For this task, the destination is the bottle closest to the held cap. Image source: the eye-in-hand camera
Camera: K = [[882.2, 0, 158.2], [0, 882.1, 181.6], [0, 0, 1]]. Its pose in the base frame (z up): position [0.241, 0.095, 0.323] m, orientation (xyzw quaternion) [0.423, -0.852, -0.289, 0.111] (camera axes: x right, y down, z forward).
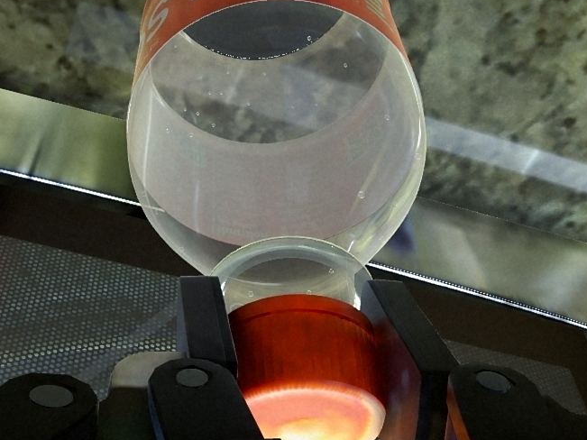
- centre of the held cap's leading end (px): [291, 342]
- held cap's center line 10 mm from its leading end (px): [296, 392]
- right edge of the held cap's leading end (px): [375, 336]
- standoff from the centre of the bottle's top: 0.89 cm
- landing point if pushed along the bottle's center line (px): [288, 307]

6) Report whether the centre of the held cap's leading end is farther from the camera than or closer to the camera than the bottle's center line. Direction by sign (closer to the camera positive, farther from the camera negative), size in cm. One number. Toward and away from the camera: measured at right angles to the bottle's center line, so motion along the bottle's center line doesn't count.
0.03

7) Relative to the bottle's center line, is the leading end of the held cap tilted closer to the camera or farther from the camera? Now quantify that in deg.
11° closer

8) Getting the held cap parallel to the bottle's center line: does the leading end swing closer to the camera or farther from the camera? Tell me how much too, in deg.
11° farther

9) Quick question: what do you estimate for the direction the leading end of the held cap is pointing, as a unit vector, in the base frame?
[0.17, -0.09, -0.98]

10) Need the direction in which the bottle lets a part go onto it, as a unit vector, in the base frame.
[0.00, 0.00, -1.00]

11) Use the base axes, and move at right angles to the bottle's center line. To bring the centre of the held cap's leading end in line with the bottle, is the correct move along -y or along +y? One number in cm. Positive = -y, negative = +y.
-0.02

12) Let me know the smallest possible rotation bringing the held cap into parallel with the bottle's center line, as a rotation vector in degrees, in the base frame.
[5, 10, 0]
